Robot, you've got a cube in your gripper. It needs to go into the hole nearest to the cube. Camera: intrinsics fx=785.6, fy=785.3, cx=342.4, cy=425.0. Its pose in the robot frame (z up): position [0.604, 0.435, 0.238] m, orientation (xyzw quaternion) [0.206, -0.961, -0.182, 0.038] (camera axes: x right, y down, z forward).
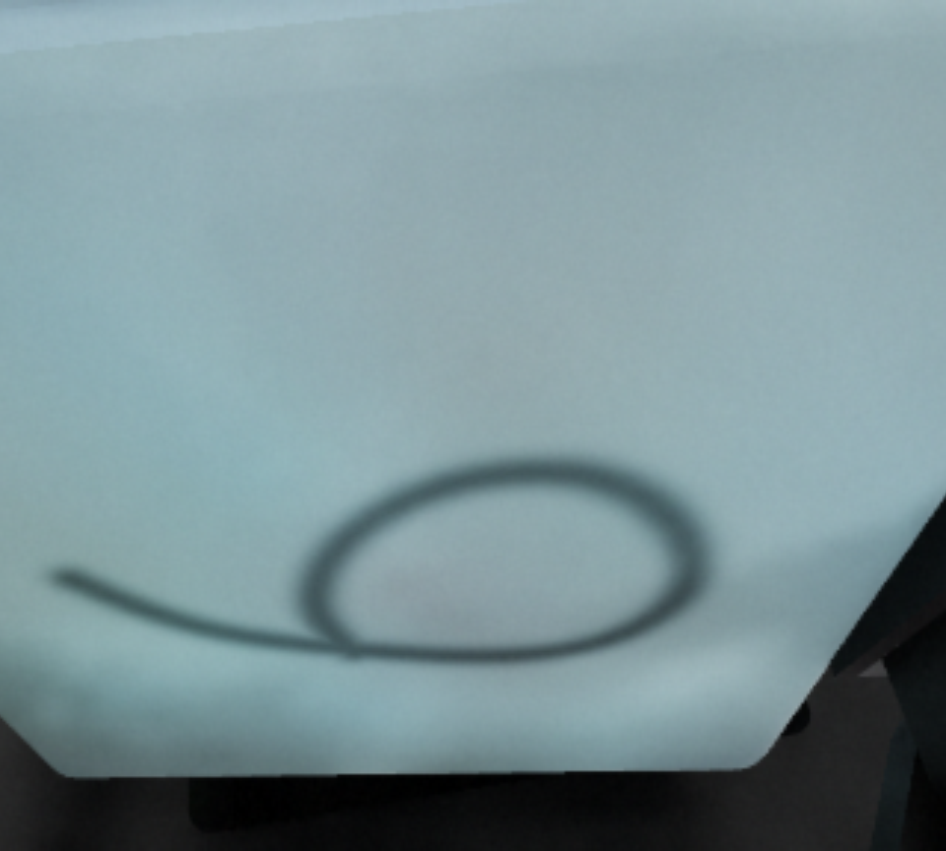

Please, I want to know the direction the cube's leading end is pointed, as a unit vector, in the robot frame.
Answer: [-0.45, 0.79, -0.42]

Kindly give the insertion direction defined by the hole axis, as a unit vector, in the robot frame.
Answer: [-0.50, 0.67, -0.54]

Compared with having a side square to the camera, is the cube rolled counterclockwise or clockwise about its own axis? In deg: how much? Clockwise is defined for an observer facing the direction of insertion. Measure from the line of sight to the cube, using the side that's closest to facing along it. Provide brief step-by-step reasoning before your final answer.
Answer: Across its leading end, its midline runs from (130, 509) to (661, 486)
Square to the camera, that would run from (128, 517) to (658, 477)
So it's rolled about 2° clockwise
Final answer: Clockwise, 2°

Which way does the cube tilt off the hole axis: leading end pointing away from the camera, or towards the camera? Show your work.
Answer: Leading end at (388, 498)
50 mm back along its center line: (359, 125)
If it were straight, that would be at (299, 185)
The difference has a component of 51.3 px away from the camera
At about 7.47 px/mm, that's 51.3 / 7.47 = 6.9 mm
Its rear end leans asin(6.9 / 50) = 8° that way, so its leading end points towards the camera
Final answer: Towards

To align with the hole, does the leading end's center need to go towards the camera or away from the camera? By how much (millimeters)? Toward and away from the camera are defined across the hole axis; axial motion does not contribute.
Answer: Away, 2.8 mm

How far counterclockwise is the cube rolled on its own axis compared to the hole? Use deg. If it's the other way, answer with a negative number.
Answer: -7

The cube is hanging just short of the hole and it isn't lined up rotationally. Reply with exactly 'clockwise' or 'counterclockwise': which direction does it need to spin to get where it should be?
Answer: counterclockwise

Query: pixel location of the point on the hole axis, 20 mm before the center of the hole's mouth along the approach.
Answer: (417, 428)

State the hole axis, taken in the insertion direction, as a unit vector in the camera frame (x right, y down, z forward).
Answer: [0.19, 0.56, 0.80]

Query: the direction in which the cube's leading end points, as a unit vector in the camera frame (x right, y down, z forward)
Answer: [0.09, 0.69, 0.72]

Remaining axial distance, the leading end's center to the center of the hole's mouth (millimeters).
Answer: 10.2 mm

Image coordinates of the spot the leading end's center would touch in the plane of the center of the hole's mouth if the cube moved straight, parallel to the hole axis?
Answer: (398, 533)

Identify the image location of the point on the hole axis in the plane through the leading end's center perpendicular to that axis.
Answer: (425, 470)
